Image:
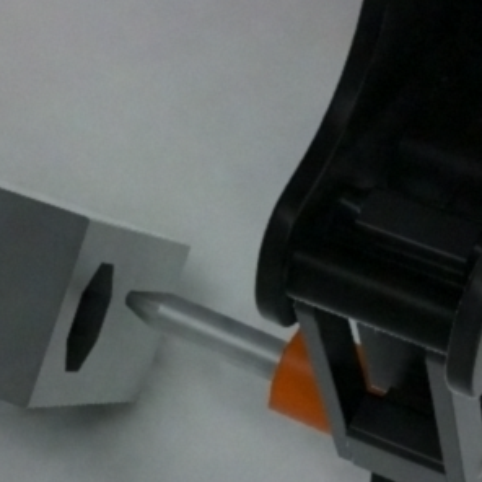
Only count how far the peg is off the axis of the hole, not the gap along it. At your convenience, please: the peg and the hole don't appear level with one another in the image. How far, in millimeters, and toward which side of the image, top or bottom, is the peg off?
Toward the top, 4.6 mm
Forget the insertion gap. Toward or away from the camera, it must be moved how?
Toward the camera
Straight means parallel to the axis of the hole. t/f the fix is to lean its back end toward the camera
false
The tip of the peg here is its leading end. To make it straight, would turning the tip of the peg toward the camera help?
Yes
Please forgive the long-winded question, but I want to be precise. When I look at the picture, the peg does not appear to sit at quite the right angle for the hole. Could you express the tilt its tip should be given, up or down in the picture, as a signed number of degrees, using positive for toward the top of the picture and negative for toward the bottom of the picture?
-4°
